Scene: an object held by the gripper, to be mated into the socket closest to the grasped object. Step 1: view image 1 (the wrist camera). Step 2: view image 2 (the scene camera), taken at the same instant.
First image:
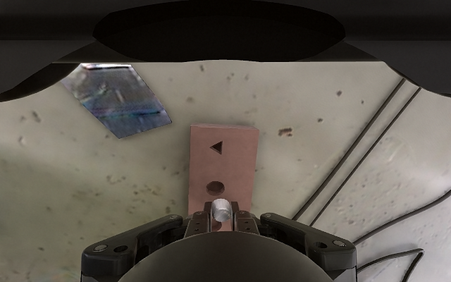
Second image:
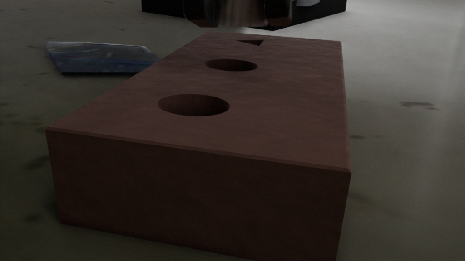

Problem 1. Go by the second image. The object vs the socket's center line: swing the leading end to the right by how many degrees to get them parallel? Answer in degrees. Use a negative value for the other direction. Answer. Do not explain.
0
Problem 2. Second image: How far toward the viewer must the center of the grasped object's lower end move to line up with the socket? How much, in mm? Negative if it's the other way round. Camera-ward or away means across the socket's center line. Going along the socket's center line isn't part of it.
-10.5
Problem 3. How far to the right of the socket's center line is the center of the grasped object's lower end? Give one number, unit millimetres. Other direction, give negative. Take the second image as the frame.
+2.5
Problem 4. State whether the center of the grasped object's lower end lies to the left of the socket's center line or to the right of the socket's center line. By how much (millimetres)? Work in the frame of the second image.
2.5 mm right
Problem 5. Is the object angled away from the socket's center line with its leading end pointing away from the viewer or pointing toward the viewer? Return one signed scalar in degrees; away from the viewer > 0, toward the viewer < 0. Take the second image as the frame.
-2
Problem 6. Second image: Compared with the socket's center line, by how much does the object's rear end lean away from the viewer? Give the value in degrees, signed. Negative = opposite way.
+2
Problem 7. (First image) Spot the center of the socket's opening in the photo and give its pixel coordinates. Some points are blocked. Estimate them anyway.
(215, 188)
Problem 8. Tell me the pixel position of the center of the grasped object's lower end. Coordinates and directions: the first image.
(220, 205)
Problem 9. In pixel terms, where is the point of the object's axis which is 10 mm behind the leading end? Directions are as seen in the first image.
(221, 211)
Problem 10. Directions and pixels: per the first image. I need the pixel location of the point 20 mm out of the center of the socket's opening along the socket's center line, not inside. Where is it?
(216, 198)
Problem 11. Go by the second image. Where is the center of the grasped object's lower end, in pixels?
(239, 23)
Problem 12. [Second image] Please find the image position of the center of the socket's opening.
(231, 64)
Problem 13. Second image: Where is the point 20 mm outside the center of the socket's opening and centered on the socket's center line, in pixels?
(233, 10)
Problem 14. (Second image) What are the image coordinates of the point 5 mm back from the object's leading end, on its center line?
(240, 8)
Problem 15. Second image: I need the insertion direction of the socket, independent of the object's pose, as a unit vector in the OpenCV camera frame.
[-0.04, 0.91, 0.41]
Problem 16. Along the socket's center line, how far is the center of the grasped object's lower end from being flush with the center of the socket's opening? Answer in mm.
17.1 mm
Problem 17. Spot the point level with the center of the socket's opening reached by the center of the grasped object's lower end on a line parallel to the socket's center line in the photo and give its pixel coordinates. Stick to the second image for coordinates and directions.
(237, 72)
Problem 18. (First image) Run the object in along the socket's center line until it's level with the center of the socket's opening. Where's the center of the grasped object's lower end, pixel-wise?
(219, 196)
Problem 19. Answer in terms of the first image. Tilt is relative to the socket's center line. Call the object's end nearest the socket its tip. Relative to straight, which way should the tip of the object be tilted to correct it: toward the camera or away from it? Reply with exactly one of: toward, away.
toward
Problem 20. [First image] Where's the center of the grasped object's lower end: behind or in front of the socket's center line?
Behind
